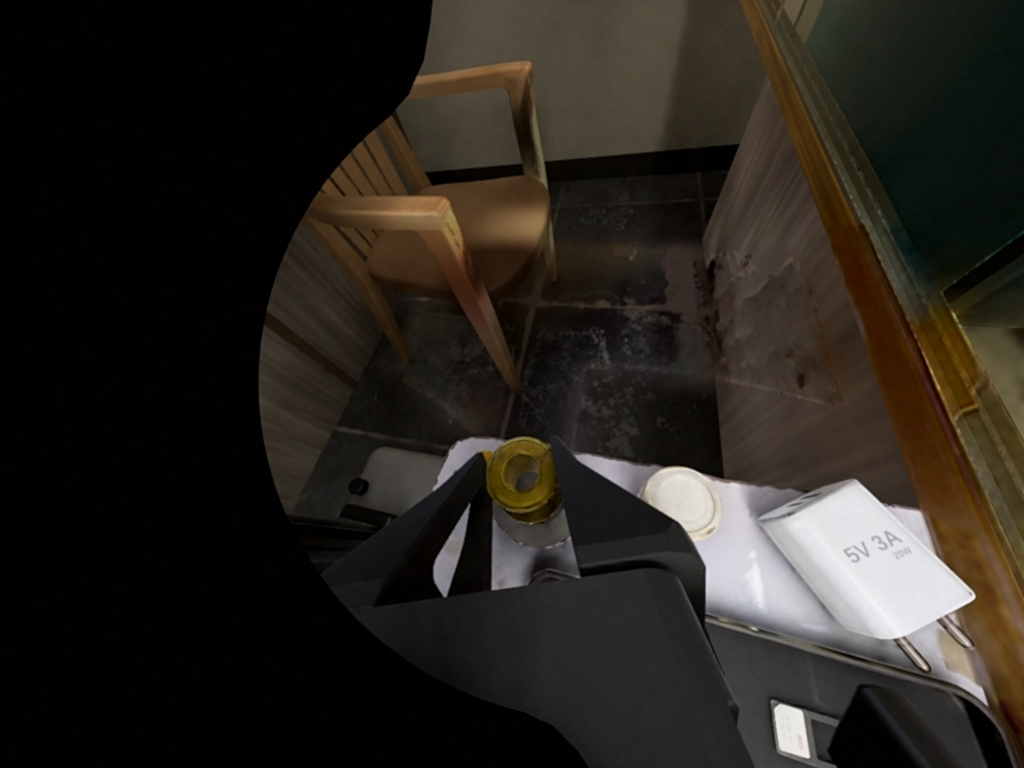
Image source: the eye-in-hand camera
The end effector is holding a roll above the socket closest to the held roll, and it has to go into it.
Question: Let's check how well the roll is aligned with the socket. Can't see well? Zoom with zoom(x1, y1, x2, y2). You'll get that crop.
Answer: zoom(470, 420, 600, 550)
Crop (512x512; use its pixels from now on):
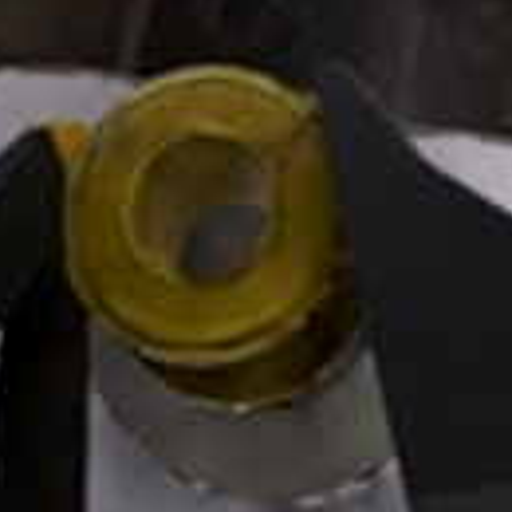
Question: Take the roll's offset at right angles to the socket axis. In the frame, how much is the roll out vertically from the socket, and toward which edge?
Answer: 3 mm, toward the bottom edge
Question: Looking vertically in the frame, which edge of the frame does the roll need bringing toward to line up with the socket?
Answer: The top edge
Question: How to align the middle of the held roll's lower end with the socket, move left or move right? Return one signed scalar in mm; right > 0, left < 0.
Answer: 0
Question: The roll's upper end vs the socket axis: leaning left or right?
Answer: Left
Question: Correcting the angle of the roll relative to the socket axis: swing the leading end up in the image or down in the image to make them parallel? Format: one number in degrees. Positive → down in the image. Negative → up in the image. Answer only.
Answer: -7
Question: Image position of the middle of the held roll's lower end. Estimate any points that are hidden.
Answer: [237, 264]
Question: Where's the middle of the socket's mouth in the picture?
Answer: [264, 280]
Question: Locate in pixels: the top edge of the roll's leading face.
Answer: [237, 136]
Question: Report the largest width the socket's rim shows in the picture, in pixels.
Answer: 247 px
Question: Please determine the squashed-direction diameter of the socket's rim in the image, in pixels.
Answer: 232 px
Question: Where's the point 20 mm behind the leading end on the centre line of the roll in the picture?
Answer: [198, 204]
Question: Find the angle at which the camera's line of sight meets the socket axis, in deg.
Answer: 12 degrees
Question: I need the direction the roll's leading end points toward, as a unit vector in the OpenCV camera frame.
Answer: [0.25, 0.58, 0.78]
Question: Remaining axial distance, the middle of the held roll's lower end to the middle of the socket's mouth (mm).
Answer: Unclear when looking along the axis: probably 13 to 32 mm. A look from the side would settle it.
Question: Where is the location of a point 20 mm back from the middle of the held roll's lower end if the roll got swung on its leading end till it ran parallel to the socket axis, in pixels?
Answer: [212, 227]
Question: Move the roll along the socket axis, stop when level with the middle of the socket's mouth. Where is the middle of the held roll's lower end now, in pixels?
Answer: [263, 301]
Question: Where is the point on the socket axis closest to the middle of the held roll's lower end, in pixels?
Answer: [239, 239]
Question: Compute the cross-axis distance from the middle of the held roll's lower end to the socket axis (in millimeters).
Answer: 3 mm
